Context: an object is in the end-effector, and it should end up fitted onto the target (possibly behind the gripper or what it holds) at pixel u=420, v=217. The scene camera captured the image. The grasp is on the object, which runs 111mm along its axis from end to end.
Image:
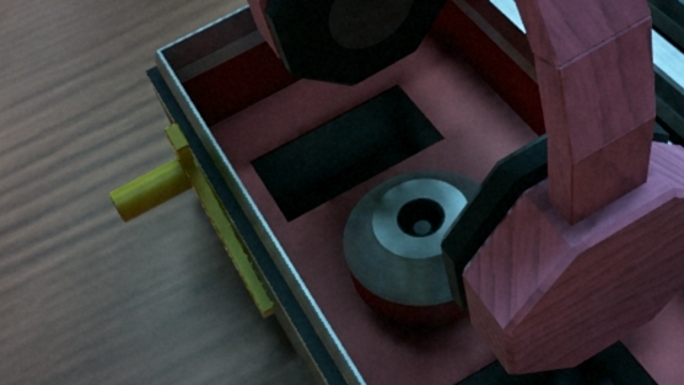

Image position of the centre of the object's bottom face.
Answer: (459, 159)

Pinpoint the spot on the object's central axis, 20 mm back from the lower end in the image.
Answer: (450, 101)

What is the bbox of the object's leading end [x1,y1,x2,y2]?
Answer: [309, 2, 660, 374]

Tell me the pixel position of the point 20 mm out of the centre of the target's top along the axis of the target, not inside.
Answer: (410, 161)

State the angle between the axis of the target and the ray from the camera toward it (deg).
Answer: 37

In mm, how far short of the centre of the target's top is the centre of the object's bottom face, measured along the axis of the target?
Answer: 7.7 mm

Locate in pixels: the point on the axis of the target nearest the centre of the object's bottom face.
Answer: (416, 196)

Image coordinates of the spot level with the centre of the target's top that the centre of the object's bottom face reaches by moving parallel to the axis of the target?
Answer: (461, 180)

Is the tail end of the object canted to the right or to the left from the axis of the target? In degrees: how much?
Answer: 1 deg left

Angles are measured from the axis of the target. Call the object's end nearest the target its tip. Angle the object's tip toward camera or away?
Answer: toward

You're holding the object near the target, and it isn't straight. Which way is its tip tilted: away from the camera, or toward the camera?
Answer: away

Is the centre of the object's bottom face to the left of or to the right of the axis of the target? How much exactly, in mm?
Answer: 10.4 mm right

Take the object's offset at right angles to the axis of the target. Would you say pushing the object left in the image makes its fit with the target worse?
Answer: No

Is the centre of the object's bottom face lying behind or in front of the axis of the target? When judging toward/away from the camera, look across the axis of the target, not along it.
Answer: behind

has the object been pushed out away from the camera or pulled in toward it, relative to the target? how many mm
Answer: pushed out away from the camera, 8.6 mm
